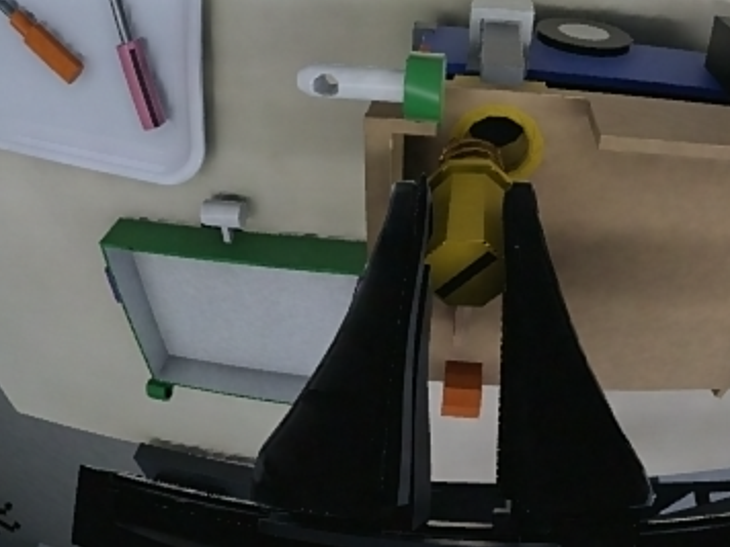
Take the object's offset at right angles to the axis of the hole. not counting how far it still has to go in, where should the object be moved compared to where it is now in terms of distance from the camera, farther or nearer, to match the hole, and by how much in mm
nearer, 3.5 mm
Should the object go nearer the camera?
Yes
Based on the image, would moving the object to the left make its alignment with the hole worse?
Yes
